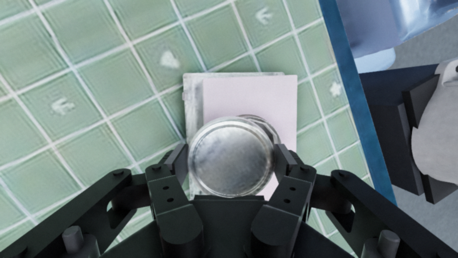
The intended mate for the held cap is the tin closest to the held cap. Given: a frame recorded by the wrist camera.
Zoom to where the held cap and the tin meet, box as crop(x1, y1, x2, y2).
crop(140, 78, 320, 258)
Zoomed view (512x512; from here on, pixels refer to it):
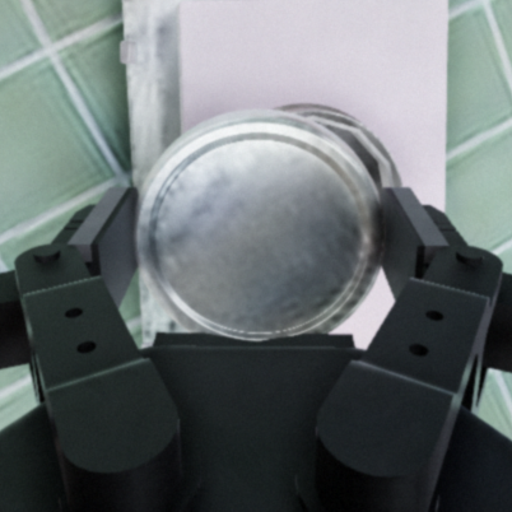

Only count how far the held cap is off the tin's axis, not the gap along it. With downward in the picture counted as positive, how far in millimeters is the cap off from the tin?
-1.3 mm

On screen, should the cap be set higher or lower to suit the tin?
lower

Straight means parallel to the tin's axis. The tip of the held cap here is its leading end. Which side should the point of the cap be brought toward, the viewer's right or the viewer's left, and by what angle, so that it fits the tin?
The viewer's left, 13°

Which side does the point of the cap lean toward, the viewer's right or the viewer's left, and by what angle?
The viewer's right, 13°

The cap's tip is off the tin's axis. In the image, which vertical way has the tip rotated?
Up

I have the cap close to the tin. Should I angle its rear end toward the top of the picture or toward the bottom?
Top

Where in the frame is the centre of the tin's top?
[309, 212]

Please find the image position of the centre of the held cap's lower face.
[259, 228]

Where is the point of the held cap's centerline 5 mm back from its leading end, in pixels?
[258, 235]

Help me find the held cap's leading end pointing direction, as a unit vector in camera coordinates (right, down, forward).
[0.02, -0.23, 0.97]

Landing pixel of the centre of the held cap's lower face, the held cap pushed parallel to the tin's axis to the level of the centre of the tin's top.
[248, 212]
